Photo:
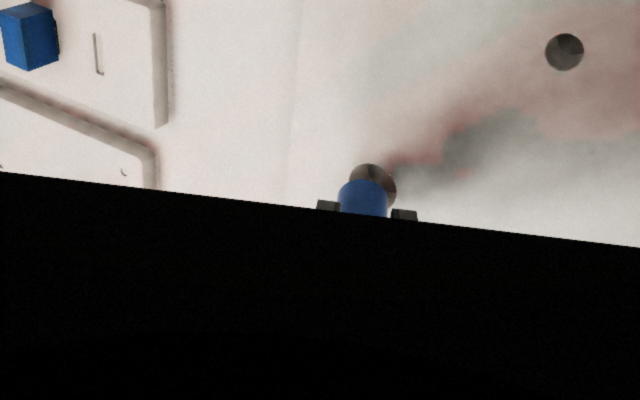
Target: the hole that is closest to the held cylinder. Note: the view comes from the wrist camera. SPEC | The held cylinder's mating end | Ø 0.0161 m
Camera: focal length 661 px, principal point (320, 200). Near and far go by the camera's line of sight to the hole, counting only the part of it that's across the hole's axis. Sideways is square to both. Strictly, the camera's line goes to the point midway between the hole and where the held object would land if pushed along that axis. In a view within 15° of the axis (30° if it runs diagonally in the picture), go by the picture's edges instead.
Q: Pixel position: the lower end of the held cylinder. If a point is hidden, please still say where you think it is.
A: (362, 198)

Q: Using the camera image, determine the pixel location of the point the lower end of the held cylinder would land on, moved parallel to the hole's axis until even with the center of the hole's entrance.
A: (372, 188)

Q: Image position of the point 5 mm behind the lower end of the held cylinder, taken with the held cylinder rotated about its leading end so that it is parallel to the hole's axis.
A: (355, 205)

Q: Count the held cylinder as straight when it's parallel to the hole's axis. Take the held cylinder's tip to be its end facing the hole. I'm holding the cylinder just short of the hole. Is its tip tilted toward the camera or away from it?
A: Away from the camera.

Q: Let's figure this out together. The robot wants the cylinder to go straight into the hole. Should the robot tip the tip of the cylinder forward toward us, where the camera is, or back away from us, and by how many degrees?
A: Forward toward us, 6 degrees.

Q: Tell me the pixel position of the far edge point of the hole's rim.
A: (357, 202)

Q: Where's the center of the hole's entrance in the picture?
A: (372, 187)

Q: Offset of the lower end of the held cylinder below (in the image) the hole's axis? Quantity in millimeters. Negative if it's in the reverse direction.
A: 0.3

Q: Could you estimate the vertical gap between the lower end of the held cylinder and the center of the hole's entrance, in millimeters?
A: 7.0 mm
